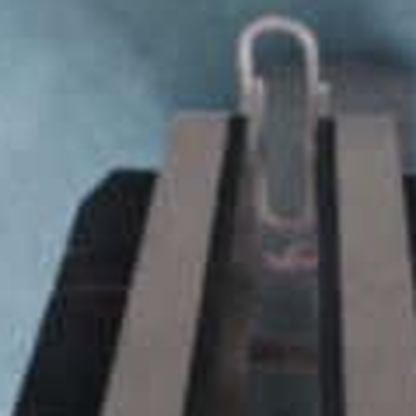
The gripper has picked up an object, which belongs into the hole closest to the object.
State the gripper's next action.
Roll the object 4° counterclockwise, as seen from its rear end. Then push it straight in.
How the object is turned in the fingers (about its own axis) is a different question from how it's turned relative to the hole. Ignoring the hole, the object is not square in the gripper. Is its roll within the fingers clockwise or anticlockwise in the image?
Clockwise
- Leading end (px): x=286, y=269
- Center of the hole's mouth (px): x=289, y=354
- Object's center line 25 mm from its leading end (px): x=282, y=49
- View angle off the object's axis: 48°
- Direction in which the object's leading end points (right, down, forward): [0.05, 0.86, 0.51]
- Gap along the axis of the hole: 10.5 mm
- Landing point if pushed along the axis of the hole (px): x=289, y=349
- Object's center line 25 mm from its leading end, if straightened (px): x=277, y=45
